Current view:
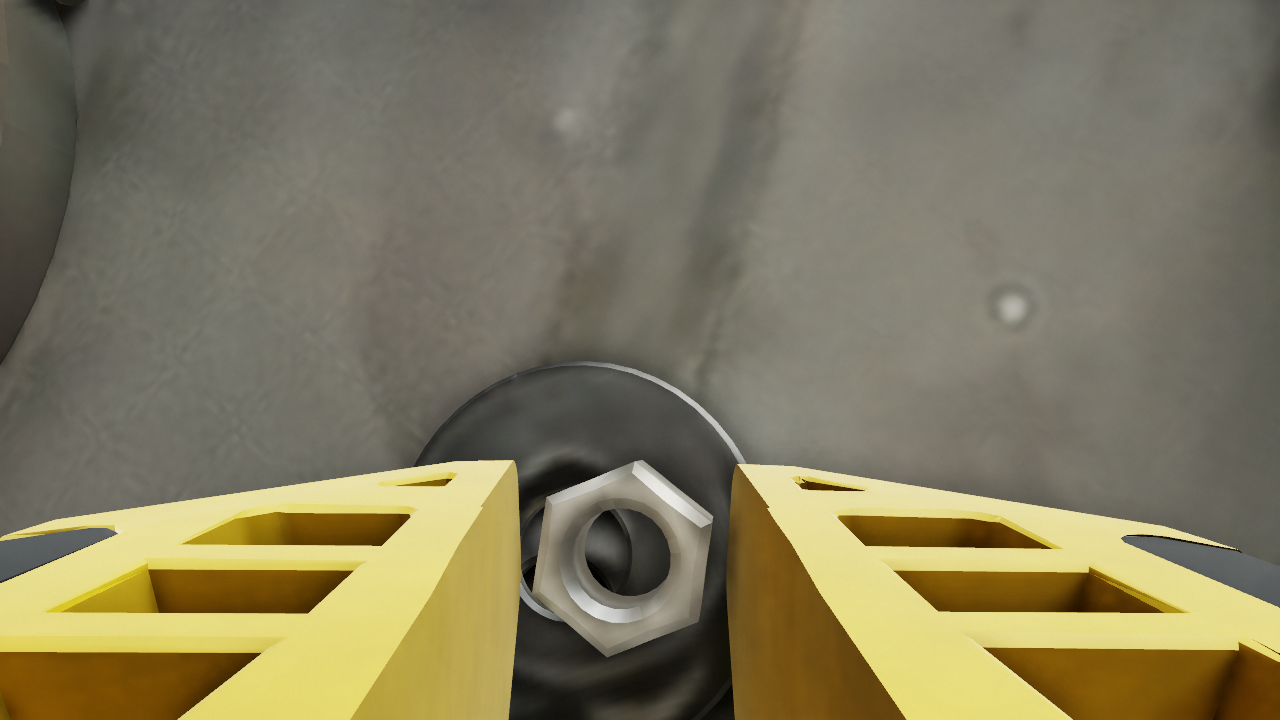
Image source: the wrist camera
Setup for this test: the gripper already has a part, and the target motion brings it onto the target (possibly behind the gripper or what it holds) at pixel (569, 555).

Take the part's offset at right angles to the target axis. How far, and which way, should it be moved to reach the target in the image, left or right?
8.8 mm left
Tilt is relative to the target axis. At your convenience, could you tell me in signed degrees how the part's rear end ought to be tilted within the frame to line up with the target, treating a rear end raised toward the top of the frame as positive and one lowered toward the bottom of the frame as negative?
+6°
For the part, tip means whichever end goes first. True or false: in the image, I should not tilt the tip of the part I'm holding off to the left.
True
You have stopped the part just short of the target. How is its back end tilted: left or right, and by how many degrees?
Right, 6°
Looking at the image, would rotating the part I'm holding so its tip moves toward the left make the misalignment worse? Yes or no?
Yes
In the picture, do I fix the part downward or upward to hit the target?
Fix it downward in the picture.
